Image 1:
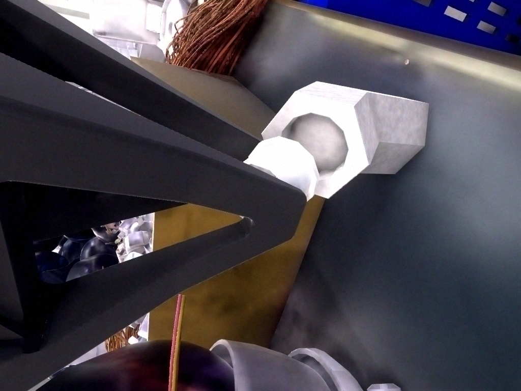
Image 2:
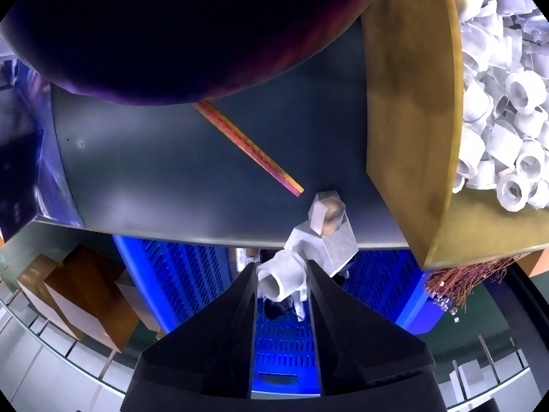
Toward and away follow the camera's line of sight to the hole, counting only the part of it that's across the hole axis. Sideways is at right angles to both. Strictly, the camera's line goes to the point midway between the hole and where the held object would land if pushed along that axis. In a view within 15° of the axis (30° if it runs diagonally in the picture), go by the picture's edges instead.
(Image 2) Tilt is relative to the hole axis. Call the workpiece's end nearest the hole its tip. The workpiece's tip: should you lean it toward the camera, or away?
toward
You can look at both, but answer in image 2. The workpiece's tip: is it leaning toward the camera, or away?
away
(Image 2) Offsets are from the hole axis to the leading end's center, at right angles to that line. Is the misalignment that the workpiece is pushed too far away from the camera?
No
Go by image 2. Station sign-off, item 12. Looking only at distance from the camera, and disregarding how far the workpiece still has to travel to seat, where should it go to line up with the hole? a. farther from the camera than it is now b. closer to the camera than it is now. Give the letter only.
a
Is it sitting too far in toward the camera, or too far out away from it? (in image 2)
Too far in toward the camera
